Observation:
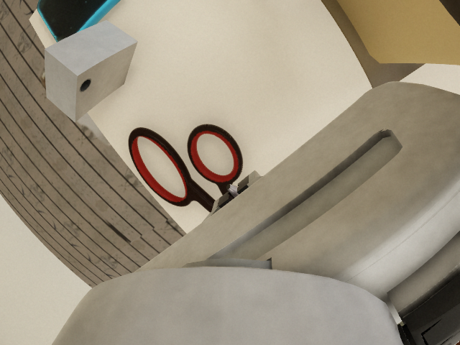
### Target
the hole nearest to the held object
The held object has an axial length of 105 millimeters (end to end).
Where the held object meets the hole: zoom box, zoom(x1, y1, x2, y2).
zoom(0, 0, 280, 280)
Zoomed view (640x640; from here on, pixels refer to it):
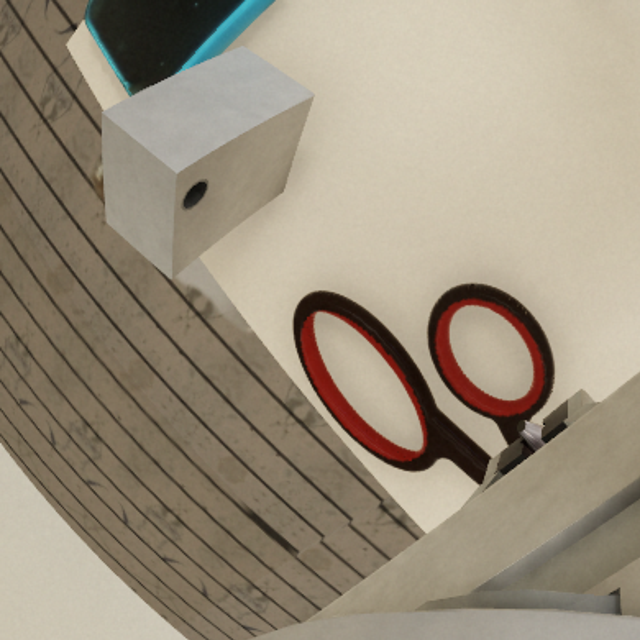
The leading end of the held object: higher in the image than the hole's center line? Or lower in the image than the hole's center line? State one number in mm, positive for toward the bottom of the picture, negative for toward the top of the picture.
-4.4
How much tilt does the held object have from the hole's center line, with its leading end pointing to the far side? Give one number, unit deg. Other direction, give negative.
-30
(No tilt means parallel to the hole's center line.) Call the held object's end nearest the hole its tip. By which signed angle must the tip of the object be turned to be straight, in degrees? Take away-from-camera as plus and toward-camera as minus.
+30°
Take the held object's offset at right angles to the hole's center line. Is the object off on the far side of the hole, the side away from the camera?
No
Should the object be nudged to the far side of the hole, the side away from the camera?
Yes
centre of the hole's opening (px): [195, 194]
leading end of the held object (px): [521, 425]
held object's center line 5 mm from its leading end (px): [531, 433]
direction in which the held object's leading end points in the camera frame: [-0.60, -0.44, -0.66]
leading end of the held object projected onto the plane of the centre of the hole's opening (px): [201, 179]
